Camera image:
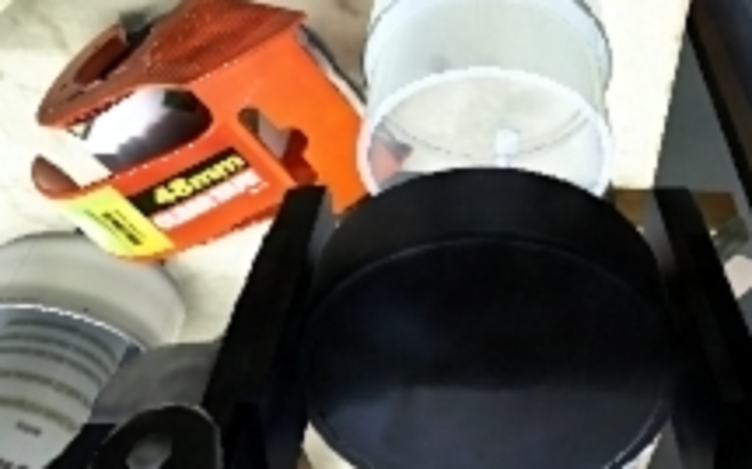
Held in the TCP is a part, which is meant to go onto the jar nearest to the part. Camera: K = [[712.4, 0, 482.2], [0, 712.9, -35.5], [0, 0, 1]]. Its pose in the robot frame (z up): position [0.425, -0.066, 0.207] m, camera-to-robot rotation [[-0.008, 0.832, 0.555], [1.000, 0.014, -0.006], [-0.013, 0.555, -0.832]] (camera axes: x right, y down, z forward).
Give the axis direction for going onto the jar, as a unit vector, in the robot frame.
[0.00, 0.00, -1.00]
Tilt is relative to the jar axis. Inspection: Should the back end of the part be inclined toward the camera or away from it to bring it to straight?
The back end should be inclined 11° away from the camera.
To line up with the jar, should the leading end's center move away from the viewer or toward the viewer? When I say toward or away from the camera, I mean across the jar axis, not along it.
Toward
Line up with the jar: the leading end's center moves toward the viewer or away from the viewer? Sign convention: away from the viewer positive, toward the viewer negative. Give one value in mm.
-9
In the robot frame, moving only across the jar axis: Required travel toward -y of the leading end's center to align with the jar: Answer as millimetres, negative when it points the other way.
0
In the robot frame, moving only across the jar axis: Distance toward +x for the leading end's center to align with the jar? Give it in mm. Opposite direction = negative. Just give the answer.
-9
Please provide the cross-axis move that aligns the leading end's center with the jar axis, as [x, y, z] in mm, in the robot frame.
[-9.5, -0.5, 0.0]
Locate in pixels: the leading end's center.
(487,308)
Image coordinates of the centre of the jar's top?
(485,164)
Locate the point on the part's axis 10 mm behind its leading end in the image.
(486,370)
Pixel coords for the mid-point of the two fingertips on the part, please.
(486,222)
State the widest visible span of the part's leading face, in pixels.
353
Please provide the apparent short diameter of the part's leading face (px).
261
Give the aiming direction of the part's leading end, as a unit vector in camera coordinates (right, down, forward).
[0.01, -0.38, 0.92]
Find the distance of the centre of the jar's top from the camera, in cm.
11.7 cm
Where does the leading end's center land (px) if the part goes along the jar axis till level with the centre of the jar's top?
(487,202)
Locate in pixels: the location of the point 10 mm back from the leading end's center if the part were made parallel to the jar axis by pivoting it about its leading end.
(486,379)
